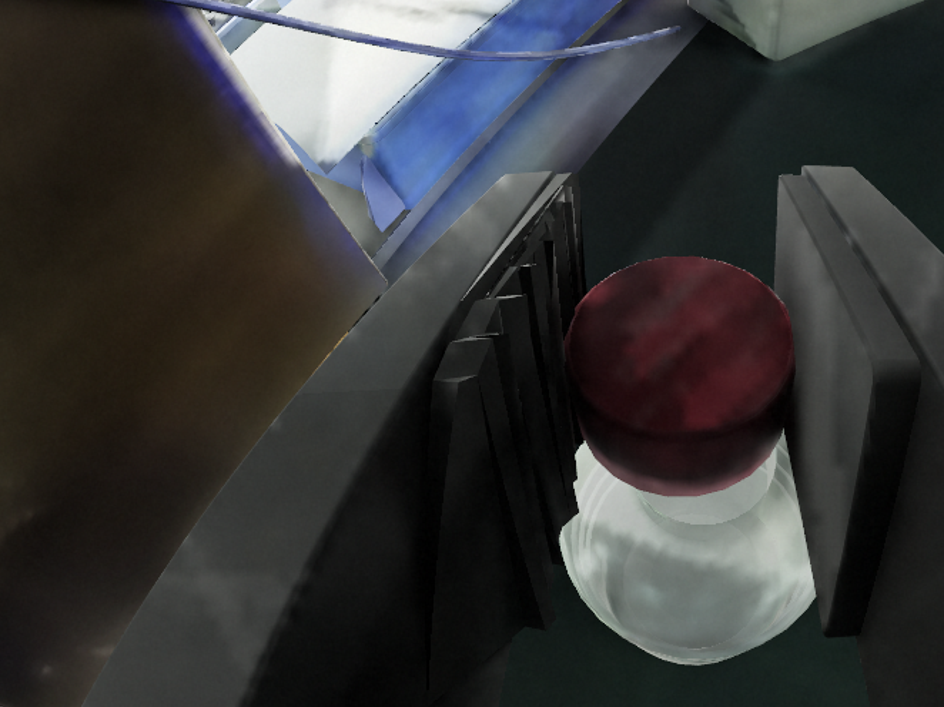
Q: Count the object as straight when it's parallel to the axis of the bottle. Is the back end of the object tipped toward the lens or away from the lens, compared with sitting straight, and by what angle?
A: Away from the lens, 9°

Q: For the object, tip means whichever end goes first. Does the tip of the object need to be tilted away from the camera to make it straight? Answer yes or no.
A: yes

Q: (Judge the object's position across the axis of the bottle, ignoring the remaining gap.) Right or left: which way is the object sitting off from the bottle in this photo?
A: left

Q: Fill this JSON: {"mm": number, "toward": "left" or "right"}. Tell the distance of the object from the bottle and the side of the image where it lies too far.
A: {"mm": 3, "toward": "left"}

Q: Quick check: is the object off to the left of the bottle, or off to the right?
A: It's off to the left.
